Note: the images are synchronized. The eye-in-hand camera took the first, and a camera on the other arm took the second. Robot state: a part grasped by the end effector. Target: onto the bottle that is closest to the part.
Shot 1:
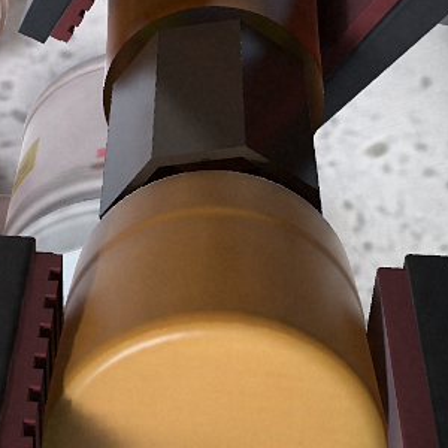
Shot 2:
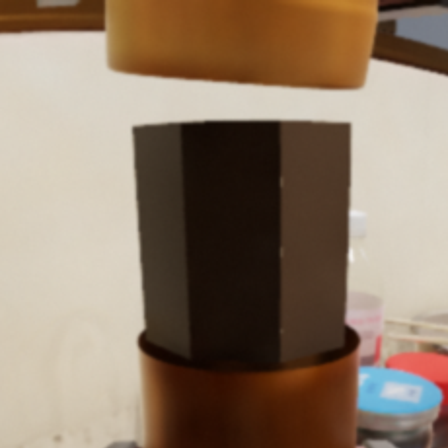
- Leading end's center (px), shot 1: (213, 295)
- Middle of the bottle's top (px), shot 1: (214, 240)
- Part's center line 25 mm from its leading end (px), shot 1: (213, 426)
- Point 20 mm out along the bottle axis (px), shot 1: (215, 361)
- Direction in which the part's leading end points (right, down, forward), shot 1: [0.00, -0.40, 0.92]
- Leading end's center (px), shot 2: (235, 71)
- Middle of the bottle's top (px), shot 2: (245, 120)
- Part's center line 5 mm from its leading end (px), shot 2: (238, 35)
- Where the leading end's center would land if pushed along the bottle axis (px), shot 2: (237, 121)
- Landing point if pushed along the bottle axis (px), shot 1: (213, 256)
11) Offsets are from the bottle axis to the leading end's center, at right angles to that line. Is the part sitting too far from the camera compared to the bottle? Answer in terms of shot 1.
Yes
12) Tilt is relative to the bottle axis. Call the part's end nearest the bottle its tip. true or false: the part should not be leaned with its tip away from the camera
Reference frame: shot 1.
true
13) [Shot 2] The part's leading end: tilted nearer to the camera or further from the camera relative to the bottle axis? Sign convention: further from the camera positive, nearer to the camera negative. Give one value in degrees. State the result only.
10.2
